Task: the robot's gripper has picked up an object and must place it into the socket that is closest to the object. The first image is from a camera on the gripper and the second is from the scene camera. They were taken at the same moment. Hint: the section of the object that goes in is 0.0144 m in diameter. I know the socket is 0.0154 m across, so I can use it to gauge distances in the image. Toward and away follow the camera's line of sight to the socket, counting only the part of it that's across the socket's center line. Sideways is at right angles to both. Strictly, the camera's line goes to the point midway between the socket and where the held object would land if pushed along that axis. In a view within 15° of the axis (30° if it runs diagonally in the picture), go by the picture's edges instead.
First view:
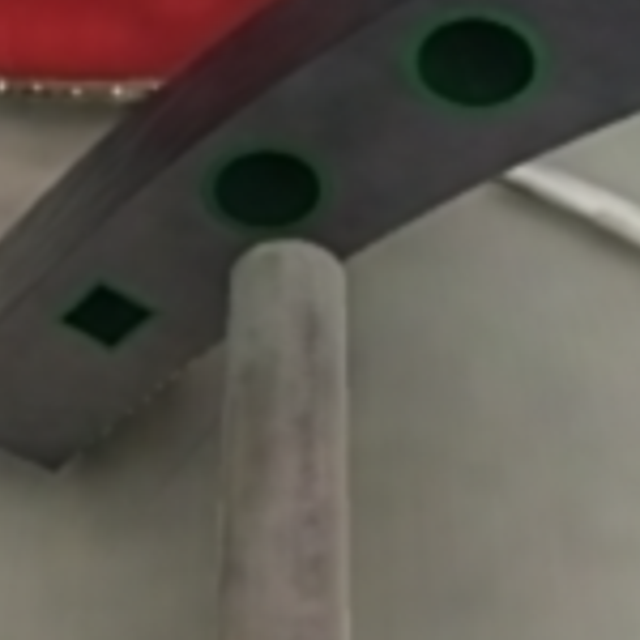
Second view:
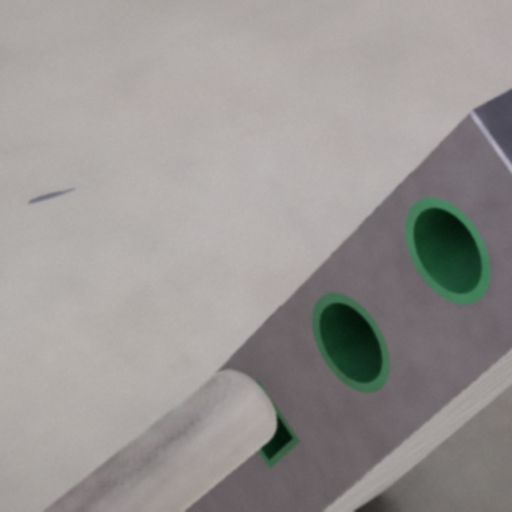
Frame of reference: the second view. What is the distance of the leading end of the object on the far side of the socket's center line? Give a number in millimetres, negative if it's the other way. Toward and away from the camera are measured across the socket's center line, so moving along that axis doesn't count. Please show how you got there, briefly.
The second view: leading end at [252, 398], socket at [350, 343]
The first view: leading end at [288, 266], socket at [267, 190]
Let g be the gap along the axis, d the offset away from the second view's camera, and s the offset downward in the second view
s ≈ -0.2 mm
In the second view it looks 18.8 mm out along the axis: 0.82 g + 0.58 d = 18.8
In the first view it looks 3.0 mm across the axis (right is positive): -0.79 d + 0.61 s = 3.0
Solving: g = 25.7 mm, d = -4.0 mm
=> -4.0

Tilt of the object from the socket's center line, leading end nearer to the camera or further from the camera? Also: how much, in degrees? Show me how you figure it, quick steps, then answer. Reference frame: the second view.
If it were straight, the object would be seen about 57° from end-on
It's seen about 64° from end-on
Its tail end leans 64 - 57 = 7° further from the camera, so its leading end points nearer to the camera
=> nearer, 7 degrees

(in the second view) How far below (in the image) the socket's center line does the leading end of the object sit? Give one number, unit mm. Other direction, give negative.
-0.2

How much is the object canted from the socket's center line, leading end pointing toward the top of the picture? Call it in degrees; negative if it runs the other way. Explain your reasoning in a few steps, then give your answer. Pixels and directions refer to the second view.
Leading end at [252, 398]
20 mm back along its center line: [167, 467]
If it were straight, that would be at [164, 450]
The difference has a component of 16.5 px toward the bottom of the picture
At about 6.11 px/mm, that's 16.5 / 6.11 = 2.7 mm
Its tail end leans asin(2.7 / 20) = 8° that way, so its leading end points toward the top of the picture
=> 8
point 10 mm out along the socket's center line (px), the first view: [265, 222]
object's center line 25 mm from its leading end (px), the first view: [285, 403]
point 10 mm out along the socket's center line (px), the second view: [309, 367]
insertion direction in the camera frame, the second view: [0.69, -0.38, 0.62]
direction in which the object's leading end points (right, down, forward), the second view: [0.67, -0.53, 0.53]
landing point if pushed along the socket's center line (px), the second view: [361, 335]
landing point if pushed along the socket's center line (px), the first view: [288, 177]
